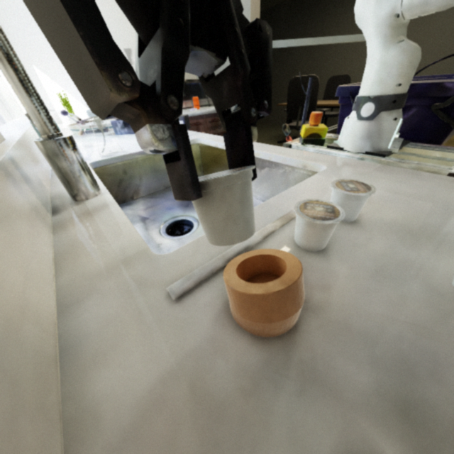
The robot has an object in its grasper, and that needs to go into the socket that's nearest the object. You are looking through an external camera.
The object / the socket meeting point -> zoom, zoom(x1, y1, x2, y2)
zoom(140, 170, 330, 360)
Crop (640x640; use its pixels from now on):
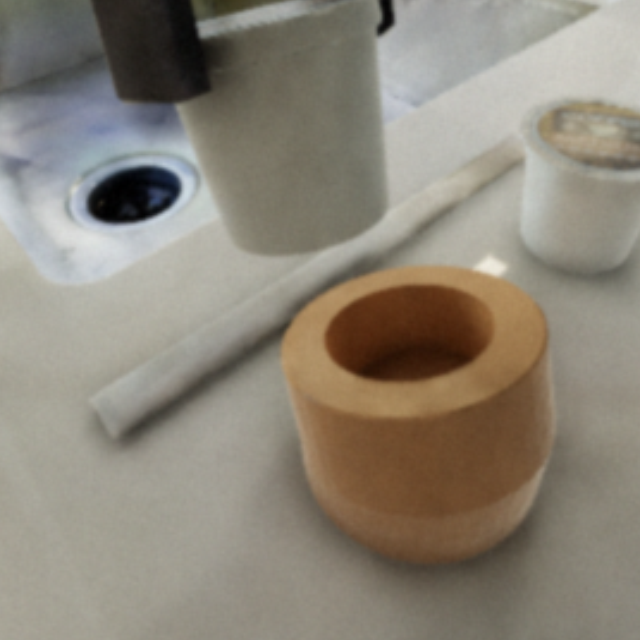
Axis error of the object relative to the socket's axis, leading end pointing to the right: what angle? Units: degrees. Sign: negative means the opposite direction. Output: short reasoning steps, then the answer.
Leading end at (308, 218)
30 mm back along its center line: (278, 86)
If it were straight, that would be at (279, 86)
The difference has a component of 1.2 px to the left
At about 4.84 px/mm, that's 1.2 / 4.84 = 0.2 mm
Its rear end leans asin(0.2 / 30) = 0° that way
Answer: 0
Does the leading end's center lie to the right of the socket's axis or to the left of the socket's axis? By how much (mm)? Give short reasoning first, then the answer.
Leading end at (308, 218), socket at (407, 327)
Gap along the axis ≈ 34.4 mm
Pushed straight in, it lands at (337, 349)
Its miss has a component of 72.8 px to the left
Scale that way ≈ 4.14 px/mm
Offset = 72.8 / 4.14 = 17.6 mm
Answer: left, 17.6 mm
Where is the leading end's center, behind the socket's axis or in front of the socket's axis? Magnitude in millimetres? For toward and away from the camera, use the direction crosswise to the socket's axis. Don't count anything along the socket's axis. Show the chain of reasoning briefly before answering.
Leading end at (308, 218), socket at (407, 327)
Gap along the axis ≈ 34.4 mm
Pushed straight in, it lands at (337, 349)
Its miss has a component of 9.2 px toward the viewer
Scale that way ≈ 2.36 px/mm
Offset = 9.2 / 2.36 = 3.9 mm
Answer: in front, 3.9 mm
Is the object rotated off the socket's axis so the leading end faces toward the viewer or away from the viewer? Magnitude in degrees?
away, 1°
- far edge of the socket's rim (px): (394, 286)
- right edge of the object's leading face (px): (390, 202)
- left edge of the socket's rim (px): (324, 342)
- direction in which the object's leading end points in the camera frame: [0.22, 0.92, 0.34]
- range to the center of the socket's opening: 15.5 cm
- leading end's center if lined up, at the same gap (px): (384, 197)
